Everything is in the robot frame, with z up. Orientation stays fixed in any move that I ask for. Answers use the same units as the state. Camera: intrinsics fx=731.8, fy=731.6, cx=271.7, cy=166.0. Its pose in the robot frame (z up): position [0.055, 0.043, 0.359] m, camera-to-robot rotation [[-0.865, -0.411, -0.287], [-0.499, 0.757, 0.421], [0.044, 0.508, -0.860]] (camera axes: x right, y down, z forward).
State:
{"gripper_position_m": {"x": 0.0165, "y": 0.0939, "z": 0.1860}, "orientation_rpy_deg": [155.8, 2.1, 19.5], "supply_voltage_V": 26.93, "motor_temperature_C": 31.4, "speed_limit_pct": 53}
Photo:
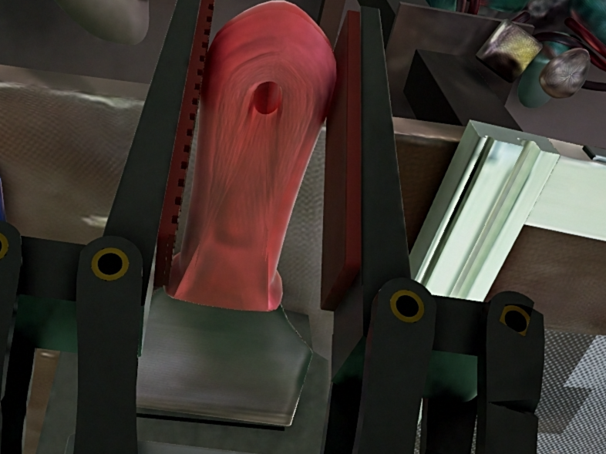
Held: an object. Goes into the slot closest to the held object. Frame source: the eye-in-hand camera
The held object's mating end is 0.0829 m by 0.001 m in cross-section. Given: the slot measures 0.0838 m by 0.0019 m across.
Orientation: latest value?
[155.8, 2.1, 19.5]
